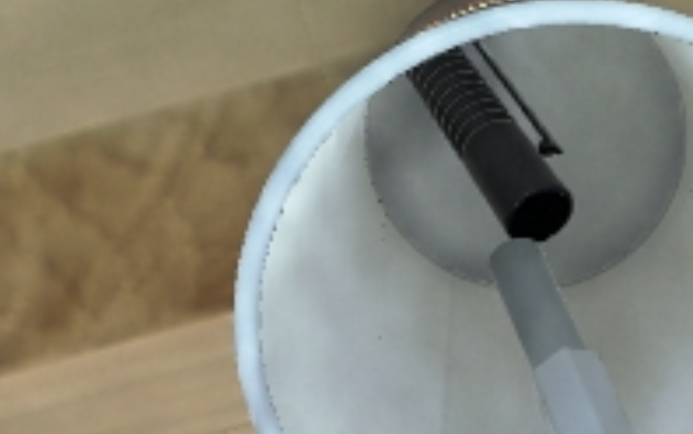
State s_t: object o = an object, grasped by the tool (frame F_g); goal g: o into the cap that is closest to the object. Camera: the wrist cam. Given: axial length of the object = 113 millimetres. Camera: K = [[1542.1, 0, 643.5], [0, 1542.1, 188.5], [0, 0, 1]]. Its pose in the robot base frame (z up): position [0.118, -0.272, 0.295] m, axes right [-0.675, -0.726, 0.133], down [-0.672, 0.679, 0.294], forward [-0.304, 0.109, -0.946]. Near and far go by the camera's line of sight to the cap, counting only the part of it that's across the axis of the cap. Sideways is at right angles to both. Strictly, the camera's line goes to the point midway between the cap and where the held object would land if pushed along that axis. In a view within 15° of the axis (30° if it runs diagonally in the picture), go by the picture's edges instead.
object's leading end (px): [514, 259]
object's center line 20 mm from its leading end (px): [552, 343]
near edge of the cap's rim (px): [529, 198]
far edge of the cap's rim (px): [551, 233]
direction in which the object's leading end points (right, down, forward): [-0.34, -0.61, 0.72]
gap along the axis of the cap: 5 mm
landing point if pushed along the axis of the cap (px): [500, 237]
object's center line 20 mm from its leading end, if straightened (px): [570, 342]
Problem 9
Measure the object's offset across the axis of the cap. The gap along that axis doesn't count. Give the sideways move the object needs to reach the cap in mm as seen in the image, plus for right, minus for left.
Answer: +7 mm
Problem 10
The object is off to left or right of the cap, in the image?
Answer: Left
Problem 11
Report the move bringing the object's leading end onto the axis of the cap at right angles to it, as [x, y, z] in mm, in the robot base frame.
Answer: [-2.4, -6.8, -1.5]
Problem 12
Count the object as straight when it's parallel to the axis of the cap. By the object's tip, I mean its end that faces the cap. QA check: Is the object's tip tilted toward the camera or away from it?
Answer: The tip is tilted 6° away from the camera.
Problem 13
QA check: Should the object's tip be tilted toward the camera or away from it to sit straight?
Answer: The tip should be tilted 6° toward the camera.
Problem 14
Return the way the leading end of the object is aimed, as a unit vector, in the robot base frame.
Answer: [0.42, -0.09, -0.90]
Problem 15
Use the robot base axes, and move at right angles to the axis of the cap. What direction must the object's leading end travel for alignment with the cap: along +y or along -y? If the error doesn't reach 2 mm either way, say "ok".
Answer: -y
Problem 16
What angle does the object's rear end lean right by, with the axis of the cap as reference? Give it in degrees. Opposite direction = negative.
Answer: -7
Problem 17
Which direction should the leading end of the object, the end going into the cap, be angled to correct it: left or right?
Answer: left
